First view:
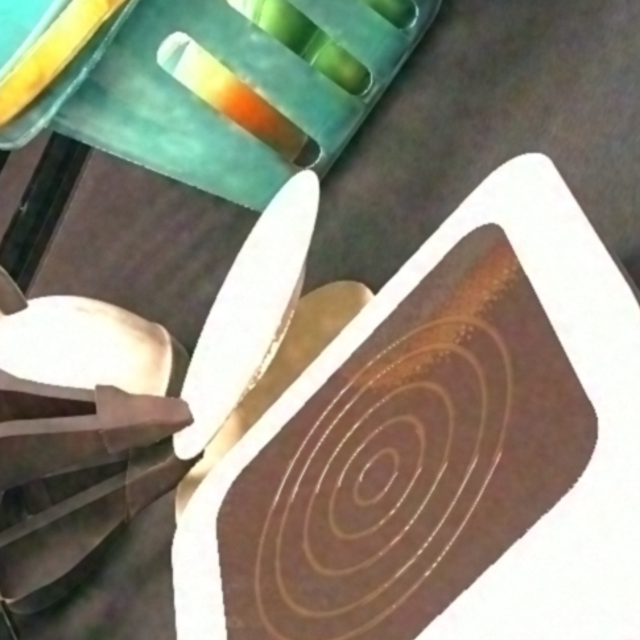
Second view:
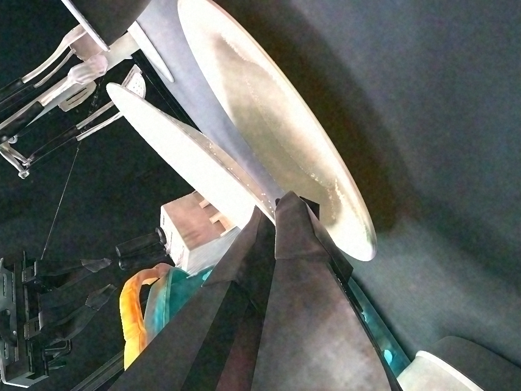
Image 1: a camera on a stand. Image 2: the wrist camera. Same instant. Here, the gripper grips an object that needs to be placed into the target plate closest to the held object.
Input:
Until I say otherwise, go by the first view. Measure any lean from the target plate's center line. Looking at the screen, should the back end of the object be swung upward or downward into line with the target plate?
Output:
upward
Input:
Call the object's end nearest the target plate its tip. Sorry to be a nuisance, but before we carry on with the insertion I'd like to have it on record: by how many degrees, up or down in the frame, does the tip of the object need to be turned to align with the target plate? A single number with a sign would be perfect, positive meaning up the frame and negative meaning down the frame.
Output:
-10°
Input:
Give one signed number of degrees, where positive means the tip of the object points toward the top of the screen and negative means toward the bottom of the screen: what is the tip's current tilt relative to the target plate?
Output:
10
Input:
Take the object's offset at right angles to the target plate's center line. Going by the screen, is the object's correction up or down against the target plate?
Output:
The correction is down on the screen.
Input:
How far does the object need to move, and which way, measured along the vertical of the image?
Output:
22.1 mm toward the bottom
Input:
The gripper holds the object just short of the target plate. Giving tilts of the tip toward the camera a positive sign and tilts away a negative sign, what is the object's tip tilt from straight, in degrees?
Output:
+9°
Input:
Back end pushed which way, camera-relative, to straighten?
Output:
Toward the camera.
